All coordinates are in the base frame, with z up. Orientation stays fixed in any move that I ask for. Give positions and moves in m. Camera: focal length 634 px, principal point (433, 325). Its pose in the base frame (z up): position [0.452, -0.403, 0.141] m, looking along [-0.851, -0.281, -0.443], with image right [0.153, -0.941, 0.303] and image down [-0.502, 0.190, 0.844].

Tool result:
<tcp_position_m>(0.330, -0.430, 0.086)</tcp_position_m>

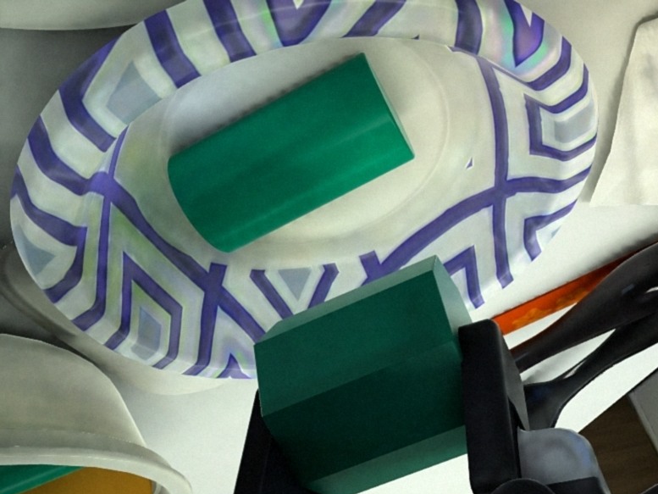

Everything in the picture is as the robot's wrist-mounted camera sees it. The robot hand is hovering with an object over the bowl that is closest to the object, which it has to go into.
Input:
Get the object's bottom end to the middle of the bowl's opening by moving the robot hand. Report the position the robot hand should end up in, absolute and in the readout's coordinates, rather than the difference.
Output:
(0.314, -0.432, 0.055)
